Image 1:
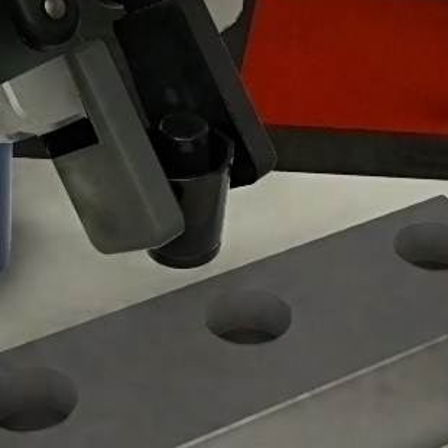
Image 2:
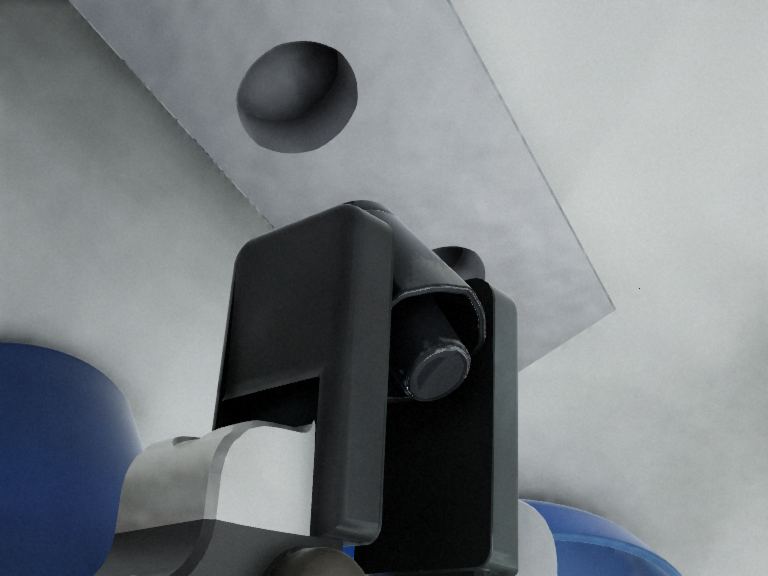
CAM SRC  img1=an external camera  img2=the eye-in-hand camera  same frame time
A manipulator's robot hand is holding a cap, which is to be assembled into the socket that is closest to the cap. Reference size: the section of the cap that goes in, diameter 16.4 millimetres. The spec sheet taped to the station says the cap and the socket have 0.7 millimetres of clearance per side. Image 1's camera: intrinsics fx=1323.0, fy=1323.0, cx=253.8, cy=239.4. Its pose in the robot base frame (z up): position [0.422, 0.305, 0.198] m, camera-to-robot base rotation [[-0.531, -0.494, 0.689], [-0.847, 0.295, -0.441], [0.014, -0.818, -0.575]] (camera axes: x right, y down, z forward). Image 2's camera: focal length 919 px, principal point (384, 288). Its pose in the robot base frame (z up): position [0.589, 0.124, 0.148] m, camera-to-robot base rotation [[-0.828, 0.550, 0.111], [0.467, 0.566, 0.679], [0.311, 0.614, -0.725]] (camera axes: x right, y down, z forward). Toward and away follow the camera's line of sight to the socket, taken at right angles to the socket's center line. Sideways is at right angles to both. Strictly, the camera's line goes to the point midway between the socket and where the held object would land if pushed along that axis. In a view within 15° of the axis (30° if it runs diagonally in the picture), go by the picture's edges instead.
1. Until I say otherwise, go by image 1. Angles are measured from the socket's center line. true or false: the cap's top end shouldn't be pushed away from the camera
false
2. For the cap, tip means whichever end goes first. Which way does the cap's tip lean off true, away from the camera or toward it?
Away
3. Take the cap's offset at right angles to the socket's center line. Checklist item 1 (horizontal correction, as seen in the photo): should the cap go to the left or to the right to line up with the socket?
Right
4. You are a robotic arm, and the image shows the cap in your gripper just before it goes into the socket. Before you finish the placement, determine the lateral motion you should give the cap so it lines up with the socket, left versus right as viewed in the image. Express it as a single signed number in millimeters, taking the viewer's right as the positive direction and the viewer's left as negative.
+12.8 mm
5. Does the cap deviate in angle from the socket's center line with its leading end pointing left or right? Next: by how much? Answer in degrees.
1 deg left
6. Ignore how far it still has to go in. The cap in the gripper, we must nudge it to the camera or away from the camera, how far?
Away from the camera, 2.0 mm.
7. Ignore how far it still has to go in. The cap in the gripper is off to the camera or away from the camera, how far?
To the camera, 2.0 mm.
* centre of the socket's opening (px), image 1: (248, 316)
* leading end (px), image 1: (182, 244)
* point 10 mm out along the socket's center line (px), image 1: (248, 276)
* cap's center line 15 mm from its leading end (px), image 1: (183, 182)
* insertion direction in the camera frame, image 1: [-0.01, 0.82, 0.58]
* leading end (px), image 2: (350, 244)
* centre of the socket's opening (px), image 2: (298, 99)
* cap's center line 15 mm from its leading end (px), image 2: (393, 309)
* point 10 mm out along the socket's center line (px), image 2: (316, 133)
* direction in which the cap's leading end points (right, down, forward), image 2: [-0.39, -0.58, 0.72]
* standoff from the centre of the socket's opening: 19.2 mm
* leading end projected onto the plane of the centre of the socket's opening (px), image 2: (314, 172)
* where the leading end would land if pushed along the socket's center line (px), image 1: (184, 322)
